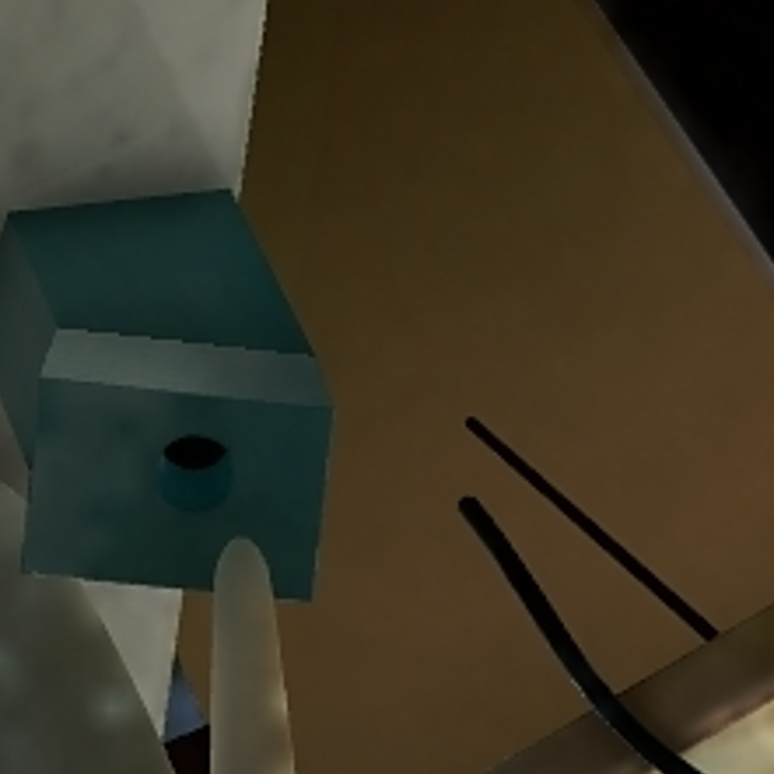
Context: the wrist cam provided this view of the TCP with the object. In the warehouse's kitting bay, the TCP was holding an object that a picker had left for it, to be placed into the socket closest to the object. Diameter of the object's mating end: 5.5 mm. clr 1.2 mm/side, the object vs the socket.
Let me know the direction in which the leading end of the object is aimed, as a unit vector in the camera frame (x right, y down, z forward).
[-0.05, -0.18, 0.98]
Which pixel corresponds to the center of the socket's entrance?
[194, 474]
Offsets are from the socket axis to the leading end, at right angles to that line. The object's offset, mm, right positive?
5 mm
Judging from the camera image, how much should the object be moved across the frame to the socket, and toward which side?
5 mm toward the left
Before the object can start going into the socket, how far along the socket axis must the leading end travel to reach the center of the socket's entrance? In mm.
Can't tell exactly when looking along the axis: probably 0 to 21 mm. A look from the side would settle it.
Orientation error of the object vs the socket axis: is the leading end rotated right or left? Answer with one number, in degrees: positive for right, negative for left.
0.5
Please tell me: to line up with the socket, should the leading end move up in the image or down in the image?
up
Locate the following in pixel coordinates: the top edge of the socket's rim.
[194, 435]
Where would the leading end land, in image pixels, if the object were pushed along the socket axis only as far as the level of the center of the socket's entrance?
[240, 545]
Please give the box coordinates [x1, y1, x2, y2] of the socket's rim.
[155, 435, 234, 513]
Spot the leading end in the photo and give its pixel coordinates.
[240, 549]
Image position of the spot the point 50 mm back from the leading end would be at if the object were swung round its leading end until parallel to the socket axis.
[251, 651]
